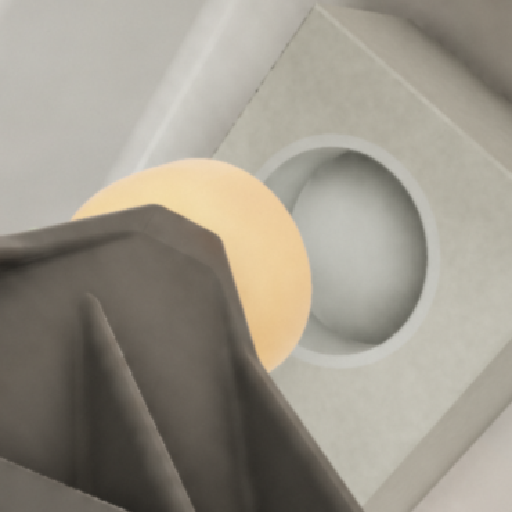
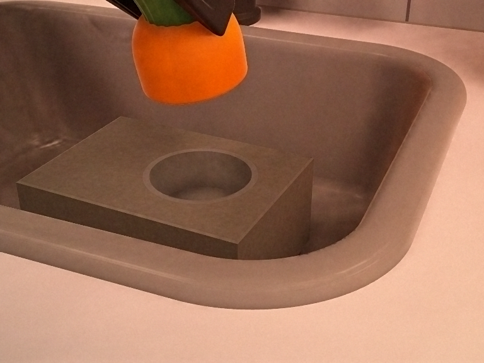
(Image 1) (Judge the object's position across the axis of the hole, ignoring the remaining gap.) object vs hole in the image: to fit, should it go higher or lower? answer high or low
high
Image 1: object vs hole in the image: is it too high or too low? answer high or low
low
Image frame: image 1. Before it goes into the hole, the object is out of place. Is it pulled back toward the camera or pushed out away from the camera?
Pushed out
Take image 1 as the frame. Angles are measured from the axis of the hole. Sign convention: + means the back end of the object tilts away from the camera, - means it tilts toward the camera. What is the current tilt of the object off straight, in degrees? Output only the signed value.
-4
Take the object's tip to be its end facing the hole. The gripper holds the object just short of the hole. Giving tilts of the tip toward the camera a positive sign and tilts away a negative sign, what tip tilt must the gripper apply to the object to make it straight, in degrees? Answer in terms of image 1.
+4°
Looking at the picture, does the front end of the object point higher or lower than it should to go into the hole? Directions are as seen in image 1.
higher
